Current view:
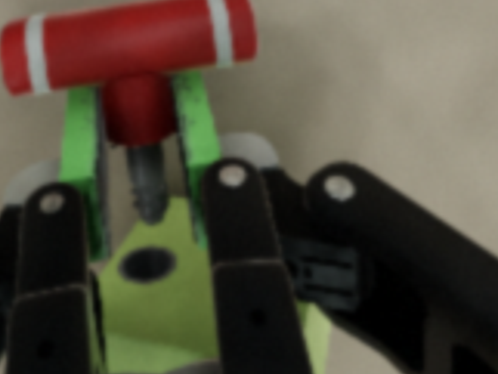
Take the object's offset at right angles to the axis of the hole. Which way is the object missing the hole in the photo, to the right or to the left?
It's missing it to the right.

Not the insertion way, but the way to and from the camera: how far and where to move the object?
9.7 mm farther from the camera

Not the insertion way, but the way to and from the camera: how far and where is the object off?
9.7 mm too close to the camera
